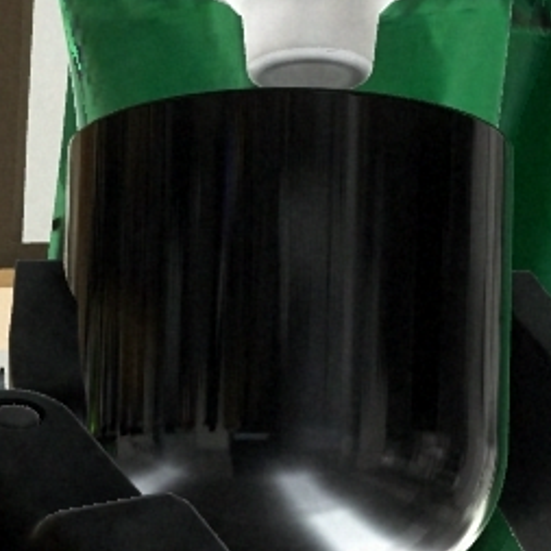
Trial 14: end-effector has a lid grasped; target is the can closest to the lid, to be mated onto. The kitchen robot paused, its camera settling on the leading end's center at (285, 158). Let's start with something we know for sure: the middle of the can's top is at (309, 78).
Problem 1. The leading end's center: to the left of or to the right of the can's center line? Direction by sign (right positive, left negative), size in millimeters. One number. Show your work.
Leading end at (285, 158), can at (309, 78)
Gap along the axis ≈ 11.6 mm
Pushed straight on, it lands at (287, 68)
Its miss has a component of 22.2 px left
Scale that way ≈ 8.1 px/mm
Offset = 22.2 / 8.1 = 2.7 mm
Final answer: -2.7

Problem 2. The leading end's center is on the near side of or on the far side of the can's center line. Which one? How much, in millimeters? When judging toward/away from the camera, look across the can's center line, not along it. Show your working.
Leading end at (285, 158), can at (309, 78)
Gap along the axis ≈ 11.6 mm
Pushed straight on, it lands at (287, 68)
Its miss has a component of 10.6 px to the near side
Scale that way ≈ 2.75 px/mm
Offset = 10.6 / 2.75 = 3.9 mm
Final answer: Near side, 3.9 mm

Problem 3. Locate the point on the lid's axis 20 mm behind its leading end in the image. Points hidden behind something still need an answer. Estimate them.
(281, 320)

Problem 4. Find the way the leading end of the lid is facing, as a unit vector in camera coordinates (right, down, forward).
[0.05, -0.99, 0.15]
